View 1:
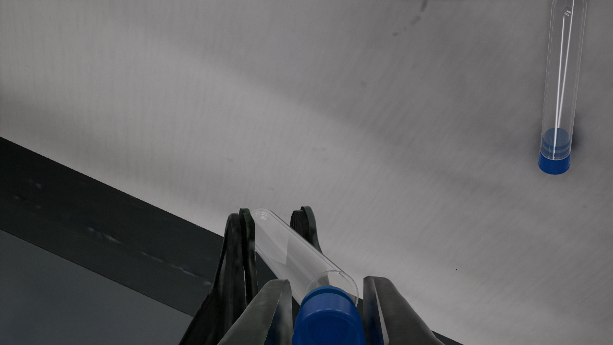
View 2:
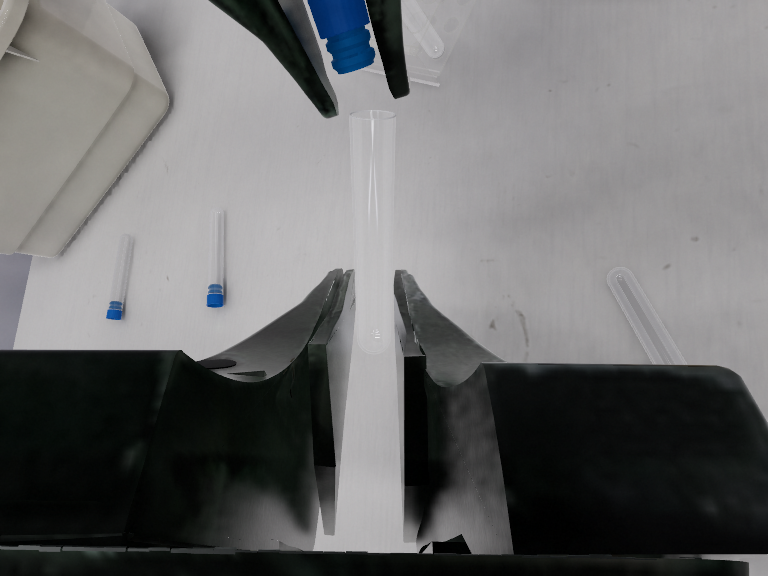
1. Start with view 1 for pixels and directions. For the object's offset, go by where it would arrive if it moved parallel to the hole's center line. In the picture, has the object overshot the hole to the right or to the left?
It has overshot to the left.
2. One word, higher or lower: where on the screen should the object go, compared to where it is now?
lower
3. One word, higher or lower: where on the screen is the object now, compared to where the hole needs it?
higher
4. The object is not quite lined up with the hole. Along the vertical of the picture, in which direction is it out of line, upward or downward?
Upward
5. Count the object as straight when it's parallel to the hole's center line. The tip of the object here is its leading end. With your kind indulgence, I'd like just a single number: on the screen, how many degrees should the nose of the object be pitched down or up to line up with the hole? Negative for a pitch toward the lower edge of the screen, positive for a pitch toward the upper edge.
-2°
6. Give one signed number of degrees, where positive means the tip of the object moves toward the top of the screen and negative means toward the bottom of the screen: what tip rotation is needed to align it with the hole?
-2
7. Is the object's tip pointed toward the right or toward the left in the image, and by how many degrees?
Toward the right, 16°
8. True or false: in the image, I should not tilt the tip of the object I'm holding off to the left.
False
